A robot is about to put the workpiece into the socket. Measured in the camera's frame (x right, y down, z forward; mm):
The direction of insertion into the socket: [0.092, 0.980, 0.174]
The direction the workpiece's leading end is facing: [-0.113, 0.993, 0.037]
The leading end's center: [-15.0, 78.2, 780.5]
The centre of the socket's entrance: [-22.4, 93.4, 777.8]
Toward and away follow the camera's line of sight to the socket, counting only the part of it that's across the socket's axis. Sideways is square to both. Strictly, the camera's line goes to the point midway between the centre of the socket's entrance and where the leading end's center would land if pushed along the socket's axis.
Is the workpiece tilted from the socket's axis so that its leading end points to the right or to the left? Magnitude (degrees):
Left, 12 degrees

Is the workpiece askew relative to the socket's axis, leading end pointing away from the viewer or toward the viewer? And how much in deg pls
Toward, 7 degrees

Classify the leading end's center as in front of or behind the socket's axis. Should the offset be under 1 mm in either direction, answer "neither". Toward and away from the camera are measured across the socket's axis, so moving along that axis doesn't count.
Behind

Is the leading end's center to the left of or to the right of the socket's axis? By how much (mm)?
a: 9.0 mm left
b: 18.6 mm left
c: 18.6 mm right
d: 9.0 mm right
d
